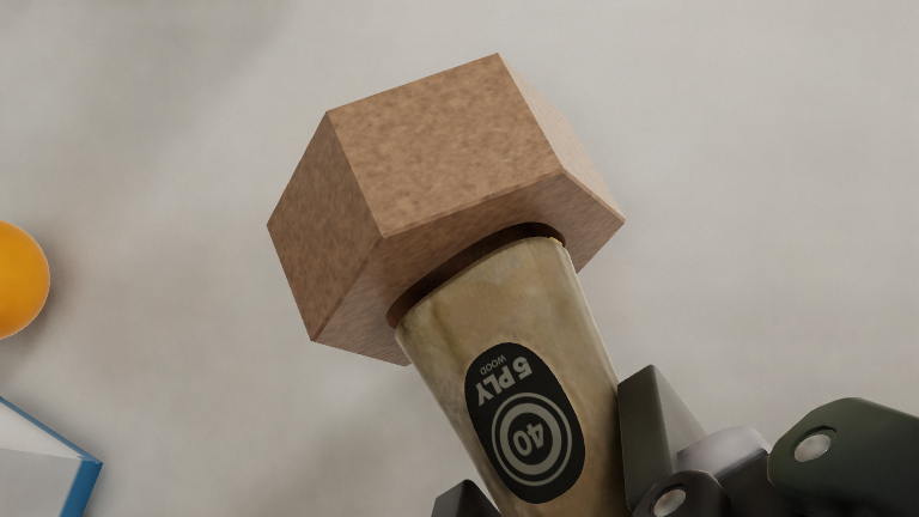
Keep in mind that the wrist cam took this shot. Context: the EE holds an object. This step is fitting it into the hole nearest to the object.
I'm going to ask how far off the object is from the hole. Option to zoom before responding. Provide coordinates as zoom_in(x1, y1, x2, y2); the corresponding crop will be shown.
zoom_in(310, 37, 790, 517)
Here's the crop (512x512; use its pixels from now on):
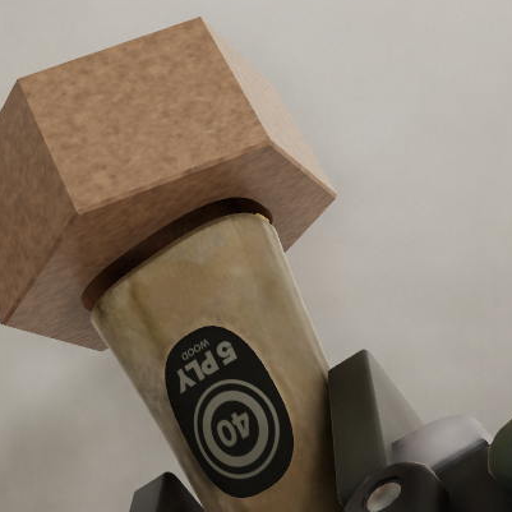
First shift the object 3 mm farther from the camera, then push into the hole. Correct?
Yes. It's already straight, so go ahead.
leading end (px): [179, 267]
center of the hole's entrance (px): [175, 260]
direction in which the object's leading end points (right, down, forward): [-0.40, -0.82, 0.41]
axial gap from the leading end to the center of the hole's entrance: 3 mm
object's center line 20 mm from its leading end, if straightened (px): [229, 370]
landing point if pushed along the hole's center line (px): [172, 253]
